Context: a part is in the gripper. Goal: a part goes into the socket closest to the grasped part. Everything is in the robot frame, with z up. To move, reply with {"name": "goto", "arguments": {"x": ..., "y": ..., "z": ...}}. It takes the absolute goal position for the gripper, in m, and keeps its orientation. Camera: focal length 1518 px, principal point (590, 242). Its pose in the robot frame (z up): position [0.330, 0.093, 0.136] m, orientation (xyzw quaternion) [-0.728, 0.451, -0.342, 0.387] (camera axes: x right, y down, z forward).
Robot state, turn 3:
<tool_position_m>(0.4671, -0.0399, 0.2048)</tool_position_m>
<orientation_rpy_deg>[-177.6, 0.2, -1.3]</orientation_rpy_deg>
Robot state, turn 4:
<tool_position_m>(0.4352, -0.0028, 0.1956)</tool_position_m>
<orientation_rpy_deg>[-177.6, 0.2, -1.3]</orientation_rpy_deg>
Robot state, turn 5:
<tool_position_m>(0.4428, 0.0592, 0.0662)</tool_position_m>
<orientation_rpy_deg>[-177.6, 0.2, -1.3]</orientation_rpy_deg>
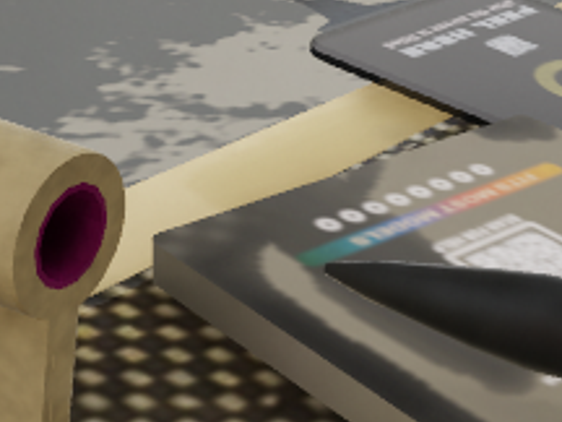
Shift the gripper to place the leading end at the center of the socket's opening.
{"name": "goto", "arguments": {"x": 0.4425, "y": 0.0888, "z": 0.0600}}
